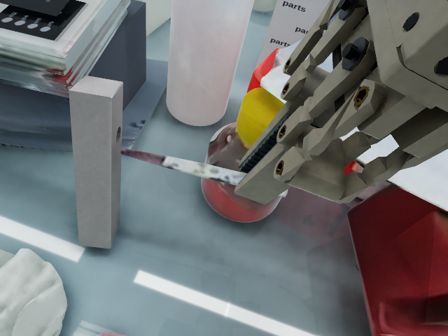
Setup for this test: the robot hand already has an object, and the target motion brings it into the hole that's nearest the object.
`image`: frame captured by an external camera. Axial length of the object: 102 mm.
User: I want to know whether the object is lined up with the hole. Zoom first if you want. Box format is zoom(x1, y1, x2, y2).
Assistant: zoom(80, 100, 180, 200)
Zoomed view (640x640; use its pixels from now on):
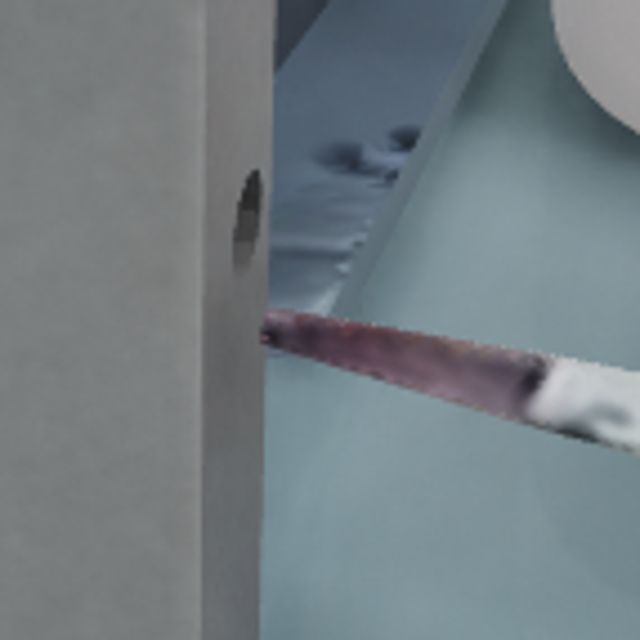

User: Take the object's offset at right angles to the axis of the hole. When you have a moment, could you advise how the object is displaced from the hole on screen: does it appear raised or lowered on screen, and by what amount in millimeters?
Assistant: Lowered, 8.9 mm

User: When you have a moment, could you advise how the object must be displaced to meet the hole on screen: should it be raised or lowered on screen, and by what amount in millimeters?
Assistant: Raised, 8.9 mm

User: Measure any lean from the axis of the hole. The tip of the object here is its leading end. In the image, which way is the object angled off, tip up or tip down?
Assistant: Tip up

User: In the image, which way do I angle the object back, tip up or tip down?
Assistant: Tip down

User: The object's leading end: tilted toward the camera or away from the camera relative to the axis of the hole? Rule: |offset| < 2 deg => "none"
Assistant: away
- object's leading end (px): (267, 325)
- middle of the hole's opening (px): (247, 226)
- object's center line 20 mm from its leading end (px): (478, 376)
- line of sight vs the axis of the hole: 78 deg
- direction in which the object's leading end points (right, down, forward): [-0.97, -0.23, -0.05]
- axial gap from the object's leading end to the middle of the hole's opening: 3.5 mm
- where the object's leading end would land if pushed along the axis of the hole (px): (228, 319)
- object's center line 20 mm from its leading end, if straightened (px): (484, 357)
